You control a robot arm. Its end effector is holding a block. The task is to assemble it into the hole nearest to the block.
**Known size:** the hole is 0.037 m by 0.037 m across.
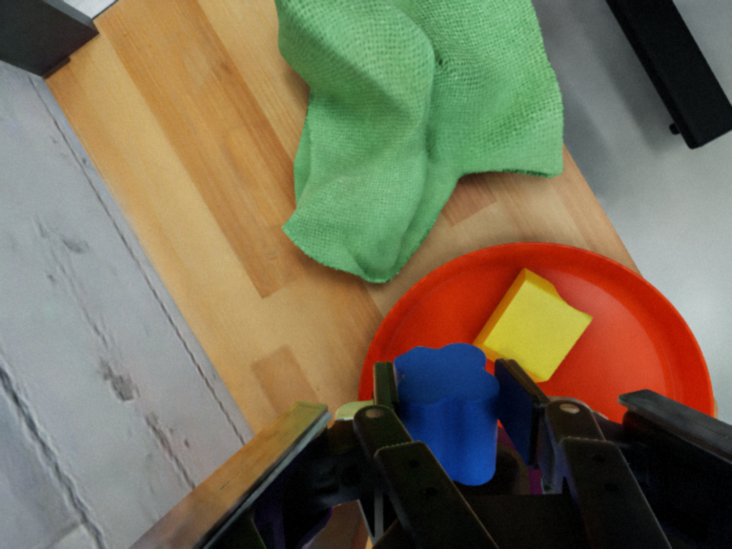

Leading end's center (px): (444, 451)
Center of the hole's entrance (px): (473, 467)
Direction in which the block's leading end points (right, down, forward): [0.08, 0.91, 0.41]
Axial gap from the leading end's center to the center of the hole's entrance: 5.8 mm
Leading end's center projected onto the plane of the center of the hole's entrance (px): (441, 462)
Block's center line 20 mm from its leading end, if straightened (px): (453, 408)
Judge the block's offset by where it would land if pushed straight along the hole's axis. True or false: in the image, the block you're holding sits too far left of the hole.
True
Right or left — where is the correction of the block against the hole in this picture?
Right
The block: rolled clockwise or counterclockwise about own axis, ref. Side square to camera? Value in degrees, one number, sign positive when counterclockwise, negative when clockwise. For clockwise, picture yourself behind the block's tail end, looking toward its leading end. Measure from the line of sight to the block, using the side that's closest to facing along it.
10
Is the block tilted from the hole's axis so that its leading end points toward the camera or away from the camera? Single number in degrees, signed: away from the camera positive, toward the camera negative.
11
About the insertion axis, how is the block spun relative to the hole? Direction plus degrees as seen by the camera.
CCW 19°
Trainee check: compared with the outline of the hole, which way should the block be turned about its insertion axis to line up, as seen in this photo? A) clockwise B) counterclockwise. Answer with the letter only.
A
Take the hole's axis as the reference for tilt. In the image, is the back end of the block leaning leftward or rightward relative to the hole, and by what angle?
Leftward, 9°
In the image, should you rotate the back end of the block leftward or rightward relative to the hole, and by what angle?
Rightward, 9°
